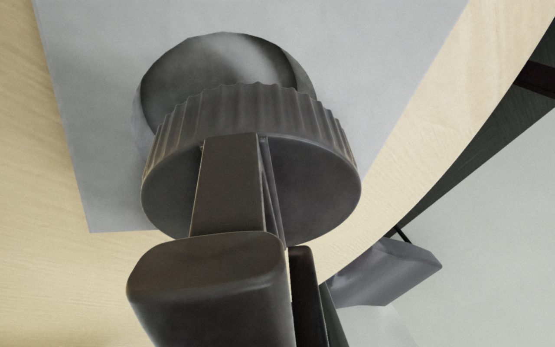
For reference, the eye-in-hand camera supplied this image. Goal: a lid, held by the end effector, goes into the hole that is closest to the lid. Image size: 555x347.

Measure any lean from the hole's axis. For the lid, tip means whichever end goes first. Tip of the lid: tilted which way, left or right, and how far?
12.5° to the right
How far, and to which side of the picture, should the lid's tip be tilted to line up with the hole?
12.5° to the left
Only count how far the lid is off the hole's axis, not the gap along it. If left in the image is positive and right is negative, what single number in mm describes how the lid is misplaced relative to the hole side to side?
-3.3 mm
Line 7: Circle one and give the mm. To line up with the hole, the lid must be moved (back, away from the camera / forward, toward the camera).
Forward, toward the camera, 7.0 mm
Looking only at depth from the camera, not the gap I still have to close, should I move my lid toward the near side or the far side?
Toward the near side.
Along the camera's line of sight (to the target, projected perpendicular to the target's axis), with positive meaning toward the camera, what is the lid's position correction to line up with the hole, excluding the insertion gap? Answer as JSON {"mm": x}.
{"mm": 7.0}
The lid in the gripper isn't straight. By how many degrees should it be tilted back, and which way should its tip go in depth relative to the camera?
9.4°, tip away from the camera
